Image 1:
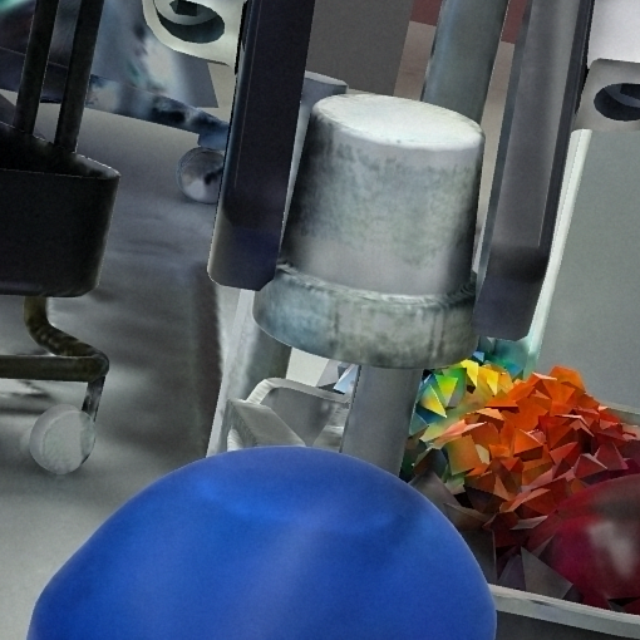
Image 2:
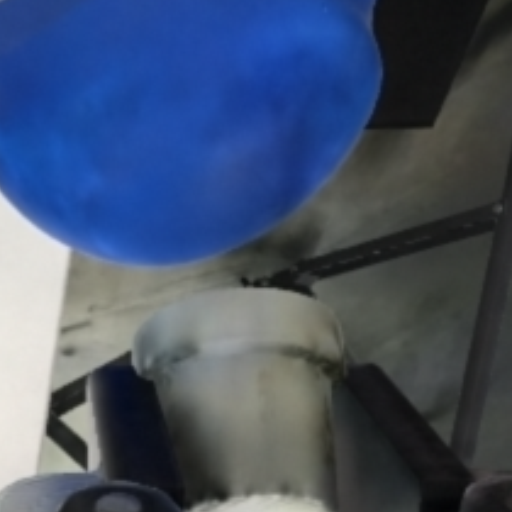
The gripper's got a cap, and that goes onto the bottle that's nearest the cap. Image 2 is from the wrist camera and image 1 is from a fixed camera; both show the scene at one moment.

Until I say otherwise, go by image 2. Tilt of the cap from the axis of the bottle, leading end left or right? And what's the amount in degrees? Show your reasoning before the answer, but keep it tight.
Leading end at [234, 339]
20 mm back along its center line: [248, 488]
If it were straight, that would be at [263, 478]
The difference has a component of 16.7 px left
At about 8.8 px/mm, that's 16.7 / 8.8 = 1.9 mm
Its tail end leans asin(1.9 / 20) = 5° that way, so its leading end points right
=> 5° right
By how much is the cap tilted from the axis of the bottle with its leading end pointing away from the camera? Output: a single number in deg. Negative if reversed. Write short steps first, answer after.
If it were straight, the cap would be seen about 55° from end-on
It's seen about 61° from end-on
Its tail end leans 61 - 55 = 6° farther from the camera, so its leading end points closer to the camera
=> -6
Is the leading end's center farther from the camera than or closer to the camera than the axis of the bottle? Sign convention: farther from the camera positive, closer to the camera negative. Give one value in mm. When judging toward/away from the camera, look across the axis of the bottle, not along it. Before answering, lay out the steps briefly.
Image 2: leading end at [234, 339], bottle at [212, 217]
Image 1: leading end at [364, 331], bottle at [326, 456]
Let g be the gap along the axis, d the offset away from image 2's camera, and s the offset to the right in image 2
s ≈ -0.5 mm
In image 2 it looks 15.2 mm out along the axis: 0.76 g + 0.65 d = 15.2
In image 1 it looks 14.5 mm out along the axis: 0.98 g - 0.2 d + 0.06 s = 14.5
Solving: g = 15.8 mm, d = 4.9 mm
=> 4.9
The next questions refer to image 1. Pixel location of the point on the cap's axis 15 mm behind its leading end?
[385, 203]
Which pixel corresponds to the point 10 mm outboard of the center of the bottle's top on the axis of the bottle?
[345, 371]
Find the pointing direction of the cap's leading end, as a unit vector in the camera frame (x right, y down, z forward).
[-0.16, 0.94, 0.29]
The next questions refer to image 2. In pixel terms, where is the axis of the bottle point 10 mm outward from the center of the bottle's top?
[225, 278]
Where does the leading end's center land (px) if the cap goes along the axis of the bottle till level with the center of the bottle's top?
[214, 242]
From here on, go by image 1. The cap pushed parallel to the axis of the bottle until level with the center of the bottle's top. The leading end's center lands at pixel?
[333, 467]
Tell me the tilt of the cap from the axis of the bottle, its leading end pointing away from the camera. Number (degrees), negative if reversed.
8
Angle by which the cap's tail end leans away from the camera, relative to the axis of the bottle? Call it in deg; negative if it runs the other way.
-8
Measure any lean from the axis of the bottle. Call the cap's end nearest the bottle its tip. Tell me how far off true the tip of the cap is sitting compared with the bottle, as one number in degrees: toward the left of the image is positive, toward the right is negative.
-3°
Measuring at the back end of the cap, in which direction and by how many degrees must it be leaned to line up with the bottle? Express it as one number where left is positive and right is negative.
-3°
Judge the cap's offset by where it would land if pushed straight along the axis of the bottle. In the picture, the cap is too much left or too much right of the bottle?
Too much right
